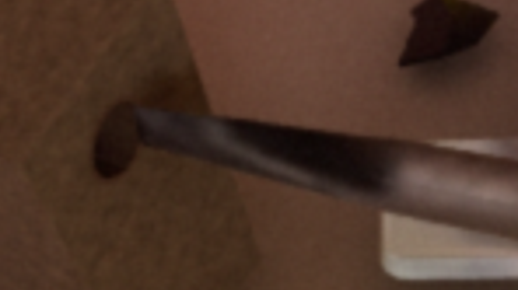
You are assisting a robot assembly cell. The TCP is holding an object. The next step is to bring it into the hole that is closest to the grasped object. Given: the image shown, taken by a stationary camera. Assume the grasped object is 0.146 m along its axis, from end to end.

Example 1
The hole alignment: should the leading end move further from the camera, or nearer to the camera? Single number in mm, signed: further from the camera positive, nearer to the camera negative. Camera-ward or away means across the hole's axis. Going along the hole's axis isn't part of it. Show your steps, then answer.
Leading end at [139, 125], hole at [118, 140]
Gap along the axis ≈ 2.3 mm
Pushed straight in, it lands at [115, 118]
Its miss has a component of 10.3 px nearer to the camera
Scale that way ≈ 7.41 px/mm
Offset = 10.3 / 7.41 = 1.4 mm
=> 1.4
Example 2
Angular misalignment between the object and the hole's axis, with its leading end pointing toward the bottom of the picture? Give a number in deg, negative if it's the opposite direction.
5
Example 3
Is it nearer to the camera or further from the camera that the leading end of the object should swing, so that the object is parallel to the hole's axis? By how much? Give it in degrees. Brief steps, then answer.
If it were straight, the object would be seen about 56° from end-on
It's seen about 64° from end-on
Its tail end leans 64 - 56 = 8° further from the camera, so its leading end points nearer to the camera
=> 8° further
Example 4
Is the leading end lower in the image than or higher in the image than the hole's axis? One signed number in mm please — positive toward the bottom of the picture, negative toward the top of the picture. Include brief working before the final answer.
Leading end at [139, 125], hole at [118, 140]
Gap along the axis ≈ 2.3 mm
Pushed straight in, it lands at [115, 118]
Its miss has a component of 19.8 px toward the top of the picture
Scale that way ≈ 13.85 px/mm
Offset = 19.8 / 13.85 = 1.4 mm
=> -1.4
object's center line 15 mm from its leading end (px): [331, 163]
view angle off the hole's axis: 56°
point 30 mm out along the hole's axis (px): [488, 261]
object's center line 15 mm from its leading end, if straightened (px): [313, 180]
